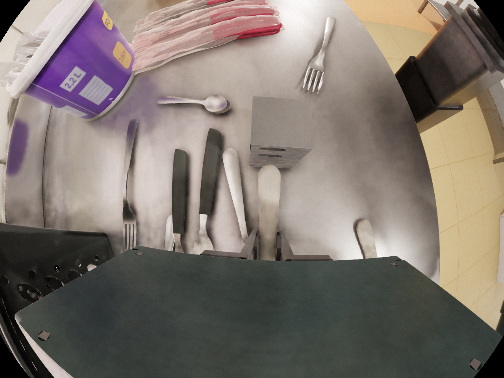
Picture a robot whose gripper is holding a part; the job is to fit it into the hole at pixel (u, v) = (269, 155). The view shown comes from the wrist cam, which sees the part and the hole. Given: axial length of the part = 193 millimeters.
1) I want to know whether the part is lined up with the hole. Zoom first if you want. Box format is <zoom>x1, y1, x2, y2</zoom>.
<zoom>200, 130, 340, 270</zoom>
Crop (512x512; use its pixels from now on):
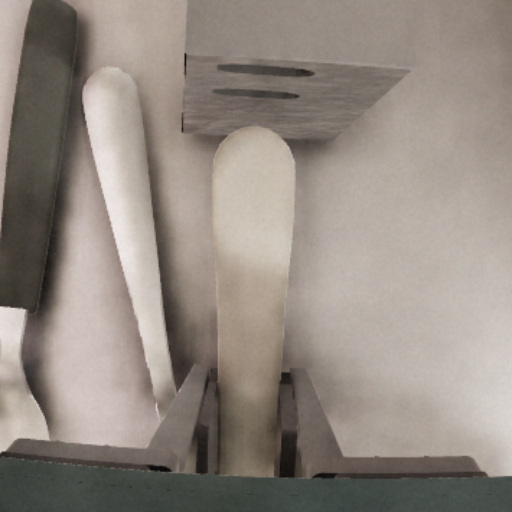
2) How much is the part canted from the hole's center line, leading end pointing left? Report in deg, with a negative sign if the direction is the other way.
+1
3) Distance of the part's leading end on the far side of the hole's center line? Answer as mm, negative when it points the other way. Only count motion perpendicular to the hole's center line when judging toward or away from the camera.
+6.9
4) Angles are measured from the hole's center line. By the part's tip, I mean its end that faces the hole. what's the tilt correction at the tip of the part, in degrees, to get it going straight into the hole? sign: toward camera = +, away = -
-3°
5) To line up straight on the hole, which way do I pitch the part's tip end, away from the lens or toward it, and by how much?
Away from the lens, 3°
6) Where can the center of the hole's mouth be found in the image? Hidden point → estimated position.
(255, 93)
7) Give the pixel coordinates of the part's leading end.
(254, 126)
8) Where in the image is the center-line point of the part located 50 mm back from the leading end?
(250, 339)
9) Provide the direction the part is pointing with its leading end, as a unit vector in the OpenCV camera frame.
[0.02, -1.00, 0.03]
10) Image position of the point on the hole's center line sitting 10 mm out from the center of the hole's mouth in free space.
(254, 136)
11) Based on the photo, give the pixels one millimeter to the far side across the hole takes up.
1.1
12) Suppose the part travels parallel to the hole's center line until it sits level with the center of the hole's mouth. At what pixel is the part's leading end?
(255, 101)
